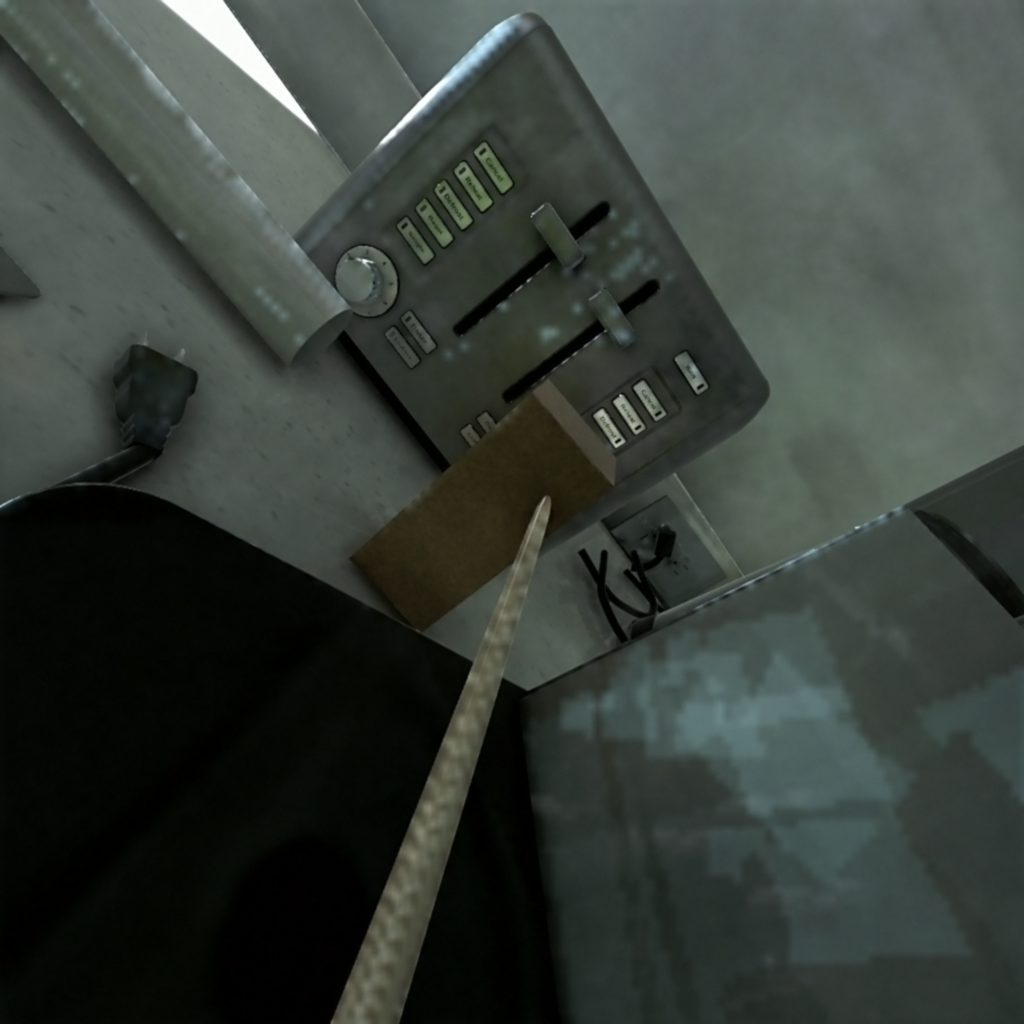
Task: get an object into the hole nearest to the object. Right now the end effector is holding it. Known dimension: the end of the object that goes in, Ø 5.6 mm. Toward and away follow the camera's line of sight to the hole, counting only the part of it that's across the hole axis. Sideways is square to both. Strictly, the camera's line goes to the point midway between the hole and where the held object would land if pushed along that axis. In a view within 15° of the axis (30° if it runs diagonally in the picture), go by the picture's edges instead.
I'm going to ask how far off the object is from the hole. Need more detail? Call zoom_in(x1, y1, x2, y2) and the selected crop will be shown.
zoom_in(500, 430, 600, 530)
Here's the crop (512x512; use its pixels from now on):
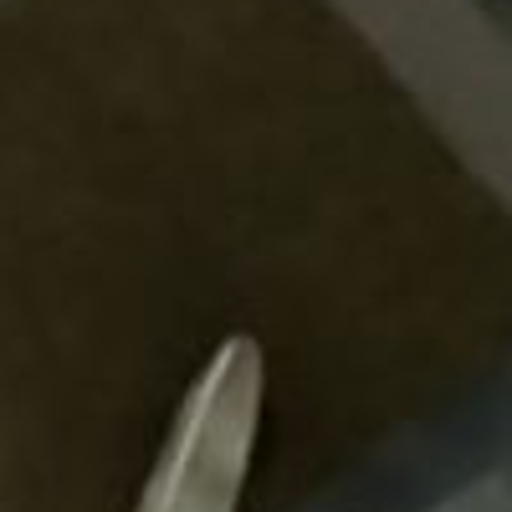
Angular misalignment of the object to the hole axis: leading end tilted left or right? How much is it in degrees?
Left, 2 degrees
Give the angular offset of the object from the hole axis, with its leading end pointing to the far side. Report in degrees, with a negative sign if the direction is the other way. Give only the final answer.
0
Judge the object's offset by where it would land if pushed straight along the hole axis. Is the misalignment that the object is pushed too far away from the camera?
No
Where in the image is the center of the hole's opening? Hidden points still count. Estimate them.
(226, 436)
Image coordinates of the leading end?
(242, 349)
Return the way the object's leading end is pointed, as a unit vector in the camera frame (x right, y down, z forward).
[0.17, -0.35, 0.92]
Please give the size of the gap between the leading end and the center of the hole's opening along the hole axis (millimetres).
5 mm
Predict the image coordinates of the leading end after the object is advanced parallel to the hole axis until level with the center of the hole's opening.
(251, 329)
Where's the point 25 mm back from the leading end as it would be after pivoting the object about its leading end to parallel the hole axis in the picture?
(189, 469)
